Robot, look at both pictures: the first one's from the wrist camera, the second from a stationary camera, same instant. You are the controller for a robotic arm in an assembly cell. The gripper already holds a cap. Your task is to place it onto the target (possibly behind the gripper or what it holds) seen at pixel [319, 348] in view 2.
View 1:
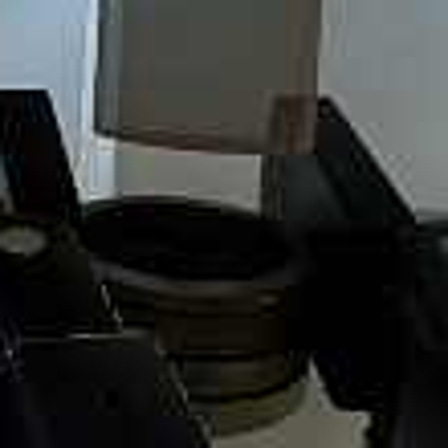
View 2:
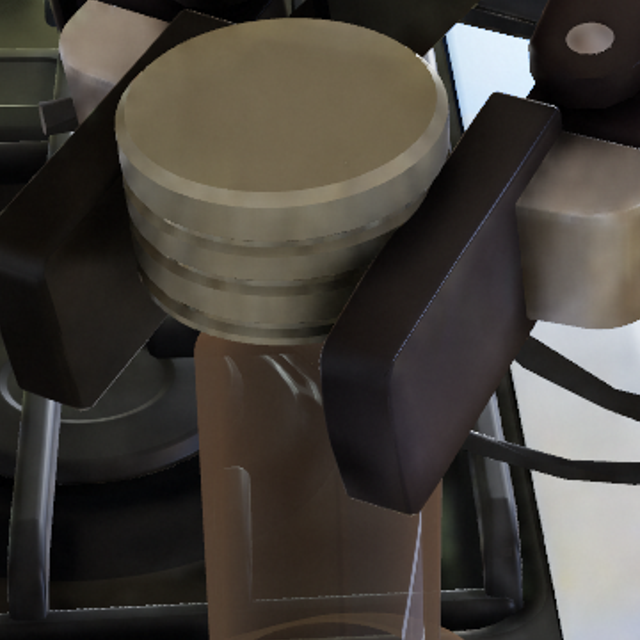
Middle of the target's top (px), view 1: (201, 136)
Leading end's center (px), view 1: (181, 239)
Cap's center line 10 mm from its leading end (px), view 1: (176, 320)
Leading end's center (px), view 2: (296, 247)
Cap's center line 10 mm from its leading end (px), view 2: (287, 162)
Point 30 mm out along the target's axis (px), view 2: (313, 75)
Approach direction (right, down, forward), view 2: [-0.05, 0.83, 0.55]
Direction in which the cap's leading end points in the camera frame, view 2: [-0.01, 0.74, 0.67]
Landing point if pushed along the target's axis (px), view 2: (299, 354)
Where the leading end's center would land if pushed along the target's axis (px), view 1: (187, 133)

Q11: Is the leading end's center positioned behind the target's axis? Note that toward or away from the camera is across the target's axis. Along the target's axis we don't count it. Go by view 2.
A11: No

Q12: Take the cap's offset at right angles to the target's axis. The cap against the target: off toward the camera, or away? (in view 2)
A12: toward the camera

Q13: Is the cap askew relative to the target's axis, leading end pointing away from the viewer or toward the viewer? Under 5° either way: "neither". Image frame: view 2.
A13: Away

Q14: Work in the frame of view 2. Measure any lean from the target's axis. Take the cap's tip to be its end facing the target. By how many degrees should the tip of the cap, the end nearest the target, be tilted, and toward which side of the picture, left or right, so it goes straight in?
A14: 3.5° to the left

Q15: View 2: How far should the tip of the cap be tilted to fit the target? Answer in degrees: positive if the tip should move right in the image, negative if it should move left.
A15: -3.5°

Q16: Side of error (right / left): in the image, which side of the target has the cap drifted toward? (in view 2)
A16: Left

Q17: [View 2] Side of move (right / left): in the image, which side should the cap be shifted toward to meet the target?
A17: Right

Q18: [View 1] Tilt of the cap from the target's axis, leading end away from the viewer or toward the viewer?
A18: Toward

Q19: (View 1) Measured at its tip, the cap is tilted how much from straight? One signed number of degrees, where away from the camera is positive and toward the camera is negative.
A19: -8.7°
